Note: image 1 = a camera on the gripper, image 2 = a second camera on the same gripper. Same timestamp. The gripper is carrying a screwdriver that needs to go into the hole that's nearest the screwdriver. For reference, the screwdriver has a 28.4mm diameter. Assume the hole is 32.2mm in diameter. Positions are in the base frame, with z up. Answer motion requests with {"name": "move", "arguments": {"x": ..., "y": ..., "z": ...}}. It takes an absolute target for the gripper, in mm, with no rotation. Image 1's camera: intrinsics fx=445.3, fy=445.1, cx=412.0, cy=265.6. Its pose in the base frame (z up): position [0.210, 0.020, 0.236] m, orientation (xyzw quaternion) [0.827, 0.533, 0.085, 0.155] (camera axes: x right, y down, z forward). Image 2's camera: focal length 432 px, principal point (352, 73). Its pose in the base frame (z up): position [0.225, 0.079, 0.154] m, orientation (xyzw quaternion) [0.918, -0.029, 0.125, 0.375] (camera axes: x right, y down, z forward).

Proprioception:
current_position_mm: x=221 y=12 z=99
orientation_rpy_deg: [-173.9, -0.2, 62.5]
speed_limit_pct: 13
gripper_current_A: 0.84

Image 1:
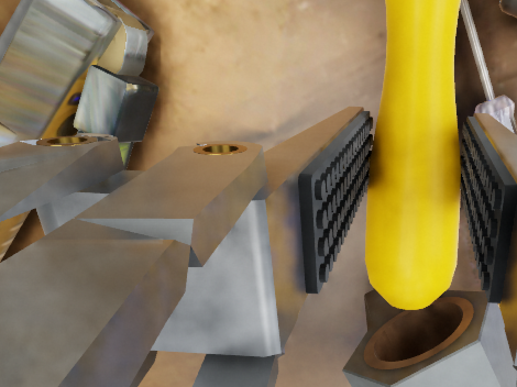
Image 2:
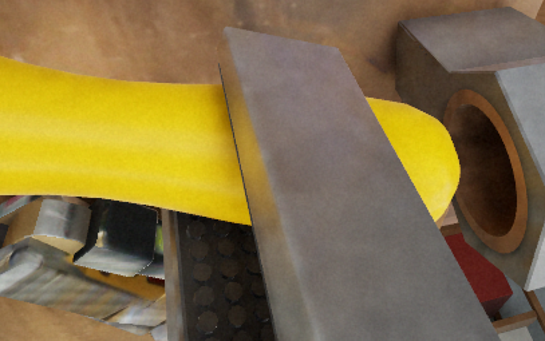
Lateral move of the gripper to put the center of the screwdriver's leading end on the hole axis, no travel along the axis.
{"name": "move", "arguments": {"x": 221, "y": 10, "z": 99}}
